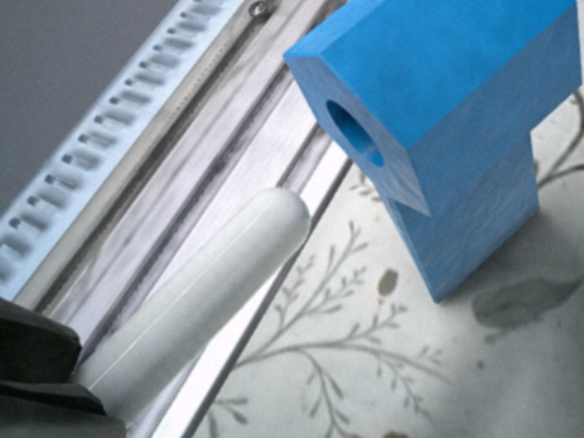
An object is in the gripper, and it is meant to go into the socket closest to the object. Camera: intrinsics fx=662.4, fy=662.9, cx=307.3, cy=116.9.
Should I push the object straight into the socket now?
Not yet. Swing the object's back end 5° up in the image and 6° closer to the camera, pivoting on its leading end. Move the object 2.6 mm up in the image. Then slide it straight in.
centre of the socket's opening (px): (354, 133)
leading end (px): (300, 196)
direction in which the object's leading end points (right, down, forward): [0.70, -0.70, 0.10]
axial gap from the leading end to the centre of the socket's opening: 16.3 mm
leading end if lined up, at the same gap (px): (292, 186)
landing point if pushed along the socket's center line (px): (362, 143)
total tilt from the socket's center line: 8°
